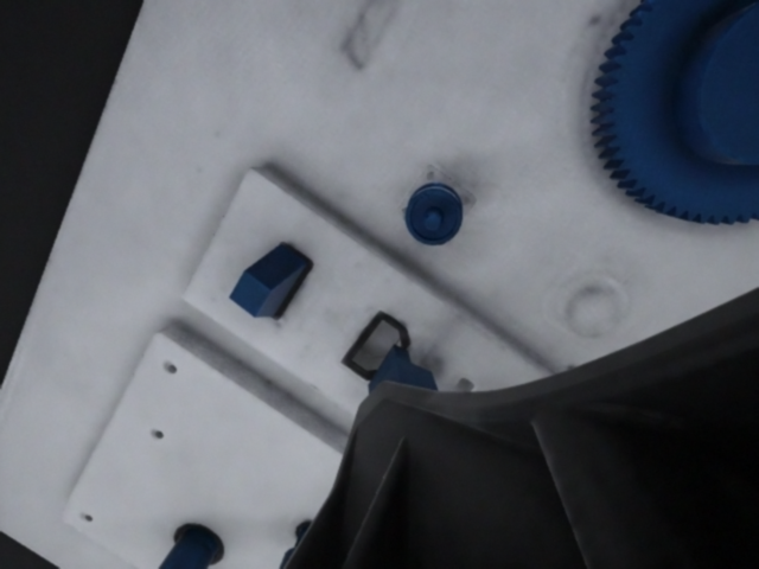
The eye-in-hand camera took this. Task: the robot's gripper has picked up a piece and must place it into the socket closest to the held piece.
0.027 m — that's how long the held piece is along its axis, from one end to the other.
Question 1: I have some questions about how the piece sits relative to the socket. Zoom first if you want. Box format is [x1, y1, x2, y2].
[310, 290, 450, 430]
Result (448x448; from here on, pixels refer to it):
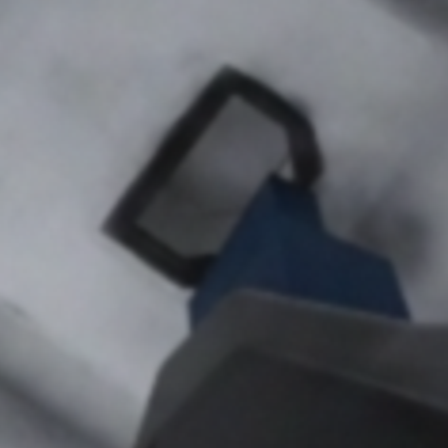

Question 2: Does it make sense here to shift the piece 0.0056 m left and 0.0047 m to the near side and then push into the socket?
No. Tilt the piece's back end 13 deg left, pivoting on its leading end. Then make that move, and guide it straight in.
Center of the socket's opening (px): (222, 188)
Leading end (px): (262, 254)
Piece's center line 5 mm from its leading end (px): (267, 284)
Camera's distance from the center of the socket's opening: 12.9 cm
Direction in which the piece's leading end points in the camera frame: [-0.07, -0.36, 0.93]
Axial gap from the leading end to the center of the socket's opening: 0.0016 m
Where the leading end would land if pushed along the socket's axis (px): (264, 246)
